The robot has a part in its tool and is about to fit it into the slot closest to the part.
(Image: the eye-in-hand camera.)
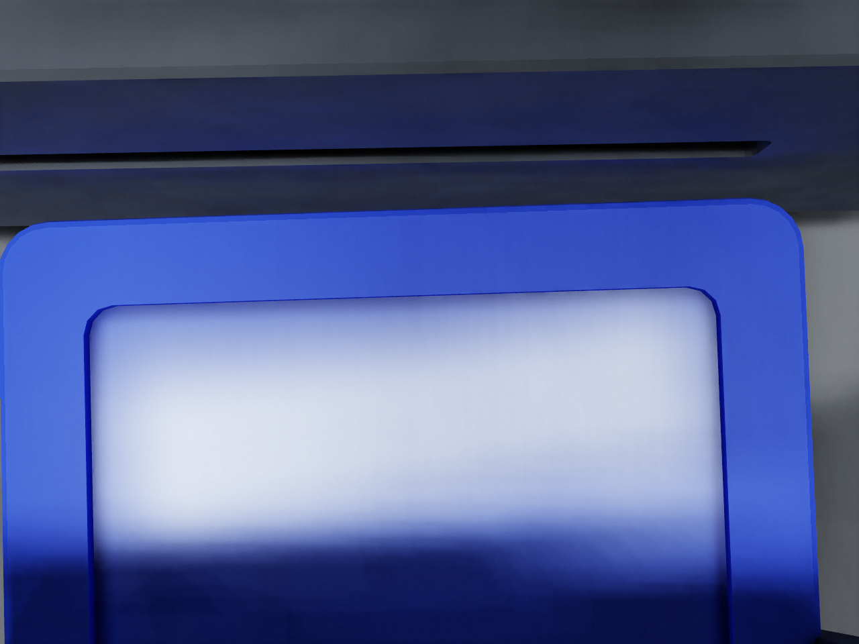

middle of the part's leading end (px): (398, 211)
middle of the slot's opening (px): (330, 157)
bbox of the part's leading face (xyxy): [7, 194, 790, 227]
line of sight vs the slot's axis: 77°
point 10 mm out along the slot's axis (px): (331, 279)
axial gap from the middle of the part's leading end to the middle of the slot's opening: 0.0033 m
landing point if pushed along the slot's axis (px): (397, 173)

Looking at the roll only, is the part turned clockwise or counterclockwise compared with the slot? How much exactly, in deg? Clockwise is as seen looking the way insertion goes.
counterclockwise, 1°

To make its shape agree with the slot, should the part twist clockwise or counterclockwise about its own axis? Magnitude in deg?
clockwise, 1°

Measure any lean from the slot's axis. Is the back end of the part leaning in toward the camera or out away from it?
away

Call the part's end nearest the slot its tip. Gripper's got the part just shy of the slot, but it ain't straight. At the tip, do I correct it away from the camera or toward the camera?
Away

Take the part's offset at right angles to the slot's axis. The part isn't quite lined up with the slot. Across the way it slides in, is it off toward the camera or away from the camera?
away

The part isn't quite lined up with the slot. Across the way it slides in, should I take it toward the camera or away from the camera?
toward

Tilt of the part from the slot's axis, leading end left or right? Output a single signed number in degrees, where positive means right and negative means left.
-1
